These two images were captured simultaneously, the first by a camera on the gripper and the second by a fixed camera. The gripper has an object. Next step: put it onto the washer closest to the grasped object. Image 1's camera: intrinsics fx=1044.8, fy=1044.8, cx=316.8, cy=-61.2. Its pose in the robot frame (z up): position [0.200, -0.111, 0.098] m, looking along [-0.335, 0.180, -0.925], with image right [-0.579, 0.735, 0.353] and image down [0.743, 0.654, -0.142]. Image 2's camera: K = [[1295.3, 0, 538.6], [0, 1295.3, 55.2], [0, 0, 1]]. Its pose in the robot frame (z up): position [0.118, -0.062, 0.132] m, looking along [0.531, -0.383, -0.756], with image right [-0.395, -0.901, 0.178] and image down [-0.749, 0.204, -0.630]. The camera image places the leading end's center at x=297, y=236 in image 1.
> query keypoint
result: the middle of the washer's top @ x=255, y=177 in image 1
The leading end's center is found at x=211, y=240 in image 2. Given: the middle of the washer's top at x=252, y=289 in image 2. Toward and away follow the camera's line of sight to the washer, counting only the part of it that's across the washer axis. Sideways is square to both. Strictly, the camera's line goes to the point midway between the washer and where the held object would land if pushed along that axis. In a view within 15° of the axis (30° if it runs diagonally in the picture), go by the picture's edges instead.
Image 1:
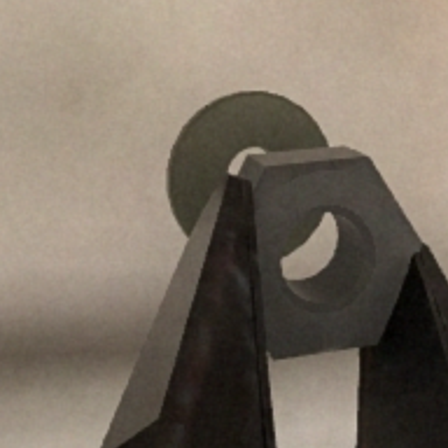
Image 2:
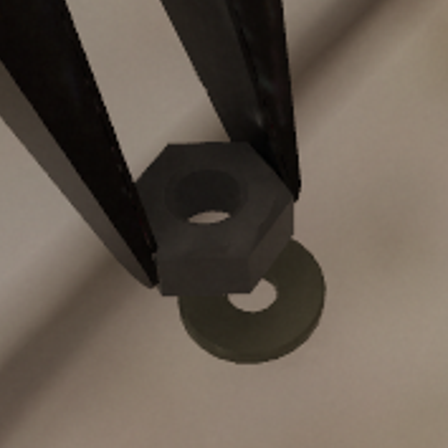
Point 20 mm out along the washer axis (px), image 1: x=334, y=195
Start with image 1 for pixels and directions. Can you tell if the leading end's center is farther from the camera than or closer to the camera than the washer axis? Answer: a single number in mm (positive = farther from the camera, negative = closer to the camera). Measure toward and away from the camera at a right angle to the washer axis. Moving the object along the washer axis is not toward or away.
2.6
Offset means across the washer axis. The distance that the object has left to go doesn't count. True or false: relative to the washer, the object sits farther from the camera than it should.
True
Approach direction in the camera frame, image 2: [-0.18, 0.63, 0.76]
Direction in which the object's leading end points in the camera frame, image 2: [-0.12, 0.70, 0.70]
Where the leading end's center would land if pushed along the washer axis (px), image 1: x=268, y=226
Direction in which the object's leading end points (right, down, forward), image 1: [-0.30, 0.05, 0.95]
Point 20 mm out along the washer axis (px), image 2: x=255, y=189
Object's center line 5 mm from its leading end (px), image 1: x=314, y=250
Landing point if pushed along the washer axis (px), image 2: x=211, y=278
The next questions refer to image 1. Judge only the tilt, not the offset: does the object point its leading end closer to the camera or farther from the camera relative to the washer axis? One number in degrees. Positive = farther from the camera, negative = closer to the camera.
1
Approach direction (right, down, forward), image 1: [-0.35, 0.14, 0.92]
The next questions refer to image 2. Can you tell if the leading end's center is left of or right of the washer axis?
Left
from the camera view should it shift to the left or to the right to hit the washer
to the right
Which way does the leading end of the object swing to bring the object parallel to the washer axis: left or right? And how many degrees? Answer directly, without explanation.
Left, 2 degrees
